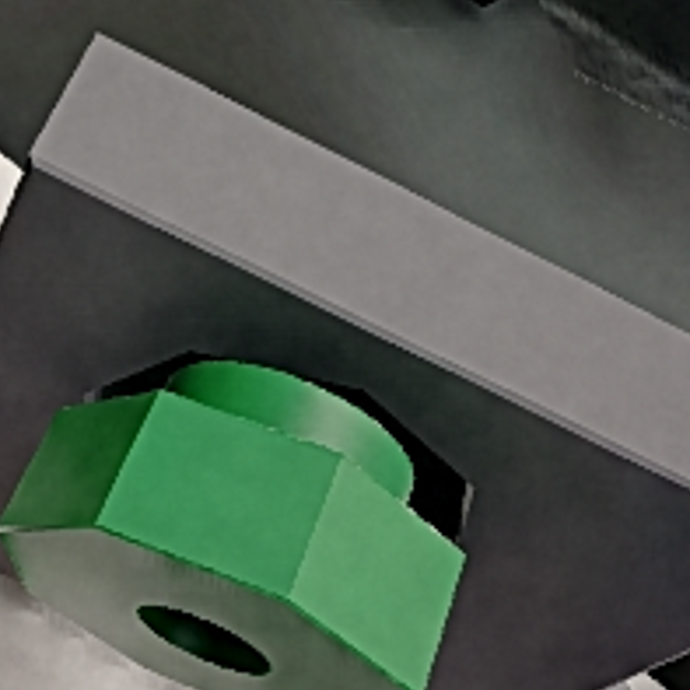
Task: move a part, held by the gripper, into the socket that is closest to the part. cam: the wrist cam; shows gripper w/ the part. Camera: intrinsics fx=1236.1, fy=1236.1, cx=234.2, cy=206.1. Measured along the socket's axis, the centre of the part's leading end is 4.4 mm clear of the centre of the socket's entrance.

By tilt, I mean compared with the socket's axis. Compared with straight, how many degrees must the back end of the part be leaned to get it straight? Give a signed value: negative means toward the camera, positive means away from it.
-8°
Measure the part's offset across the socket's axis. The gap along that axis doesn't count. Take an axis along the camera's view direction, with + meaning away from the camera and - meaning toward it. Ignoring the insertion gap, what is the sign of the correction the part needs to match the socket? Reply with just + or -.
+
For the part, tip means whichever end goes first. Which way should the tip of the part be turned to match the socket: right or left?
Left
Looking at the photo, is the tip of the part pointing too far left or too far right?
It's pointing too far right.
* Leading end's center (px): (287, 435)
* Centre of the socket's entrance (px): (270, 483)
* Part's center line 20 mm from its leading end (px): (215, 611)
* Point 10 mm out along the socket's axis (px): (249, 558)
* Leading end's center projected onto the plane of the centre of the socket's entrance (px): (297, 402)
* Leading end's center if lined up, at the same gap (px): (261, 515)
